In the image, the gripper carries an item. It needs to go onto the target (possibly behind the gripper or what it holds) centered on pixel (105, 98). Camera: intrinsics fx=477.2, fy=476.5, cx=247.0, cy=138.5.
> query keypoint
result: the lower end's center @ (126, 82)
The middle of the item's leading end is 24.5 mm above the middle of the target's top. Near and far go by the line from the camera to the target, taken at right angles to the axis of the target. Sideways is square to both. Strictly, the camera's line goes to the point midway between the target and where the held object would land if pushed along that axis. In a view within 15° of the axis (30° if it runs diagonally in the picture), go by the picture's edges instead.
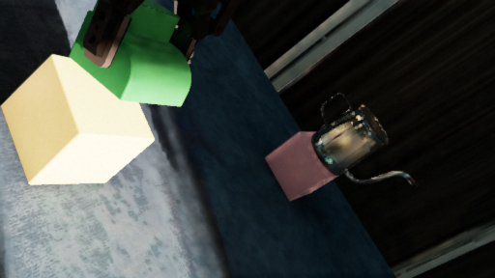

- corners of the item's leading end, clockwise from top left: (63, 55), (131, 68), (183, 107), (120, 101)
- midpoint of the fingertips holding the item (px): (133, 68)
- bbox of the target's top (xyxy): [48, 51, 156, 140]
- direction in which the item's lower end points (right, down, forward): [-0.48, 0.84, 0.26]
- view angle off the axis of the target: 55°
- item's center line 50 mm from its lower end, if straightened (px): (172, 40)
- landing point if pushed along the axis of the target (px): (106, 101)
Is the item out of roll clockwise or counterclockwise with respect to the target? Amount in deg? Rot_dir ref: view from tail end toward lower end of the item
counterclockwise, 4°
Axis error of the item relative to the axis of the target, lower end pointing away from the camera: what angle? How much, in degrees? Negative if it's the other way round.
-16
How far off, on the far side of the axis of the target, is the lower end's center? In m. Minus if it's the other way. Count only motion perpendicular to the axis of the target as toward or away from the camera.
-0.0020
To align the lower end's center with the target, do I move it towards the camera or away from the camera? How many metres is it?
away, 0.0020 m
